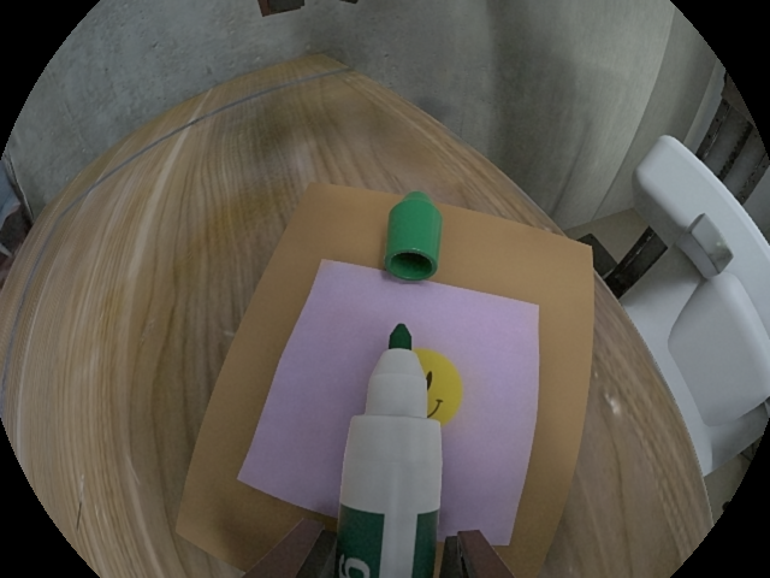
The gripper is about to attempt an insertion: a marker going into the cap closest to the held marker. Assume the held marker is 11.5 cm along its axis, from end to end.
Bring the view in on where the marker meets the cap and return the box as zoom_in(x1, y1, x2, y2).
zoom_in(240, 110, 610, 480)
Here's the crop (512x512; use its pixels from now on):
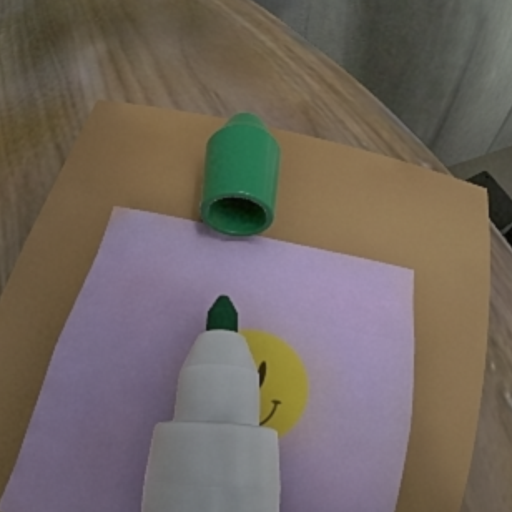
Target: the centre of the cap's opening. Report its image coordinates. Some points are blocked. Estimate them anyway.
[236, 216]
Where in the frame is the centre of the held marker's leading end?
[223, 296]
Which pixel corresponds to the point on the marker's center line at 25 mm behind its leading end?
[214, 457]
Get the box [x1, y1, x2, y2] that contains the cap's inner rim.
[207, 197, 266, 233]
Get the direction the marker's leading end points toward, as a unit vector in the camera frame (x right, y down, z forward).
[0.07, -0.83, 0.56]
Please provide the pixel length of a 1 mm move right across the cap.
4.8
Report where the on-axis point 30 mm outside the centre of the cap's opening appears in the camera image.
[219, 357]
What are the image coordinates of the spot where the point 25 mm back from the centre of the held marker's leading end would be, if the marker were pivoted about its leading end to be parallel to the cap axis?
[201, 456]
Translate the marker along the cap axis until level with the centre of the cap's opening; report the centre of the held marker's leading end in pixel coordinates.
[236, 188]
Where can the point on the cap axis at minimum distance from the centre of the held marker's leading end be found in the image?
[224, 317]
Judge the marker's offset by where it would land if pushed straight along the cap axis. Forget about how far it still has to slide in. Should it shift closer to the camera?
No
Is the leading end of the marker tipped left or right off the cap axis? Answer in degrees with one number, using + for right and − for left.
-4
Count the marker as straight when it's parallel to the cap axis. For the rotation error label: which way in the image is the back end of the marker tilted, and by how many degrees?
Right, 4°
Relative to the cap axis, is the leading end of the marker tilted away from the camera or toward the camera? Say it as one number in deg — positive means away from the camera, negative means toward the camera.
3
